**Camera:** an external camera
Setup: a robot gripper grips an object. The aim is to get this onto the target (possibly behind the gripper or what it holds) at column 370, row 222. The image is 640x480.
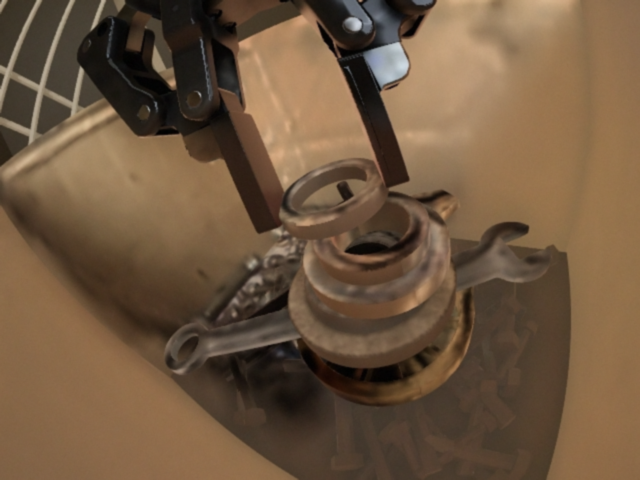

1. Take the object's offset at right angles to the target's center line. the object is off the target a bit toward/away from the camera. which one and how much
away, 12.6 mm

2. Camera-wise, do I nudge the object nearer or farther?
nearer

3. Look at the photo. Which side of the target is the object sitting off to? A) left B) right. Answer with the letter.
A

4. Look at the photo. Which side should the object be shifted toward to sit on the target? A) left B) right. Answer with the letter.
B

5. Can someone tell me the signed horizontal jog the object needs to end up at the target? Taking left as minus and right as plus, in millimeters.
+8.4 mm

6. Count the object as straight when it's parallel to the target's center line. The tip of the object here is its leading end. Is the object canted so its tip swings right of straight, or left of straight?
Right

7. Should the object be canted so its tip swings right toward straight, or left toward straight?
Left

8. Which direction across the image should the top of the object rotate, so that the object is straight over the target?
Right
